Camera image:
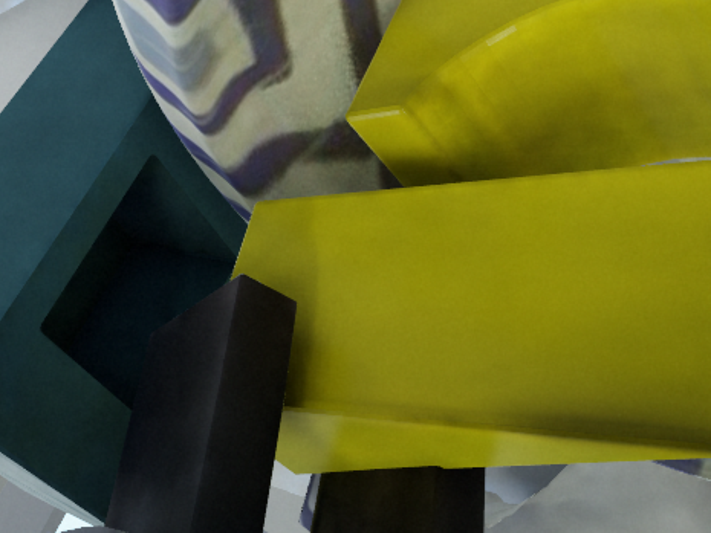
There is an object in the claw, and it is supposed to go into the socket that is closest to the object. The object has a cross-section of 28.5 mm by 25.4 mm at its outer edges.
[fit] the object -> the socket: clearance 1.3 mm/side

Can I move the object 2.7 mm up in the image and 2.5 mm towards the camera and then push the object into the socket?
Not yet. Swing the object's tail end 10° down in the image, pivoting on its leading end. Turn it 4° clockwise, as seen from its tail end. Then make that move, and push it straight in.
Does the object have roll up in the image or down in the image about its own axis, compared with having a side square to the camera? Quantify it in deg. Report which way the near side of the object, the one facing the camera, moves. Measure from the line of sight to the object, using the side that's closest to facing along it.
26° up
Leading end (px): [273, 337]
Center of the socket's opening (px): [150, 289]
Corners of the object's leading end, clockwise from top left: [253, 199], [338, 291], [293, 475], [187, 399]
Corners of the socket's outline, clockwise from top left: [152, 151], [237, 259], [148, 424], [37, 329]
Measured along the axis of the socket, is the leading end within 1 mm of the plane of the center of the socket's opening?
No
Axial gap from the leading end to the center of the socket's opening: 22.2 mm
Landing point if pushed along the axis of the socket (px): [157, 310]
